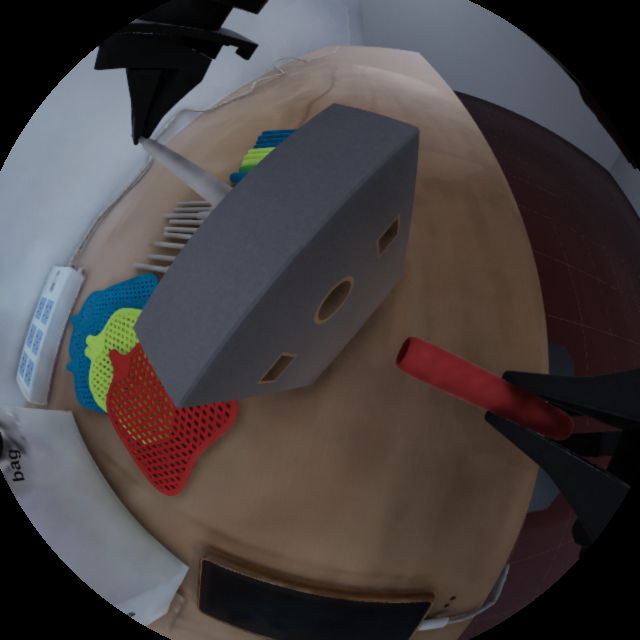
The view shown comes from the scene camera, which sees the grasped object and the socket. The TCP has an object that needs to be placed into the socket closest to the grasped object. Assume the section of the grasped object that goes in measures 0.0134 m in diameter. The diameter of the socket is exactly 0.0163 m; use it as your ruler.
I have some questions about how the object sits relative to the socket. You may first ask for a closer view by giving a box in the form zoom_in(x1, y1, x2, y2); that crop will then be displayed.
zoom_in(280, 220, 550, 490)
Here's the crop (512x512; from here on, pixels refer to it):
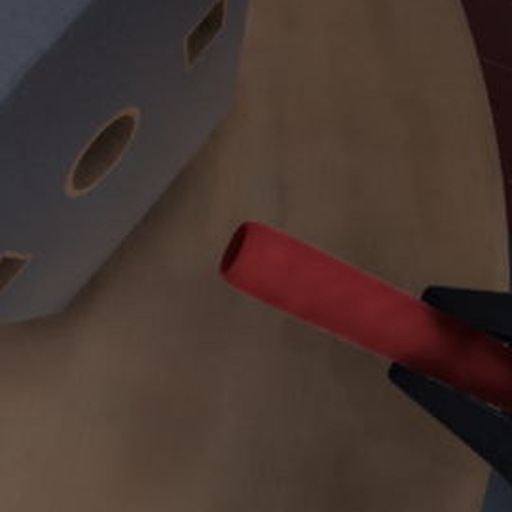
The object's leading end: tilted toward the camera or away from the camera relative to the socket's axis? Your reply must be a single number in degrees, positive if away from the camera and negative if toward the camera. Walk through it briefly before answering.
If it were straight, the object would be seen about 91° from end-on
It's seen about 104° from end-on
Its rear end leans 104 - 91 = 13° away from the camera, so its leading end points toward the camera
Answer: -13
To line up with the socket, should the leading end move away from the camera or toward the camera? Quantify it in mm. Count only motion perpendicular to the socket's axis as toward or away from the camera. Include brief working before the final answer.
Leading end at [233, 248], socket at [104, 153]
Gap along the axis ≈ 27.8 mm
Pushed straight in, it lands at [116, 154]
Its miss has a component of 10.1 px away from the camera
Scale that way ≈ 1.67 px/mm
Offset = 10.1 / 1.67 = 6.0 mm
Answer: toward, 6.0 mm
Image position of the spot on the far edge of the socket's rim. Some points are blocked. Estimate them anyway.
[115, 161]
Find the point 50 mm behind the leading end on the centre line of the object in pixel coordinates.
[430, 342]
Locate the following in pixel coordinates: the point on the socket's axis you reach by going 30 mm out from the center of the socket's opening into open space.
[239, 263]
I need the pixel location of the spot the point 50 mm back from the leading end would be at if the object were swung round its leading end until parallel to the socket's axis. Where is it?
[419, 410]
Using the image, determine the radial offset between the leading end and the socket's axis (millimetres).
6.1 mm
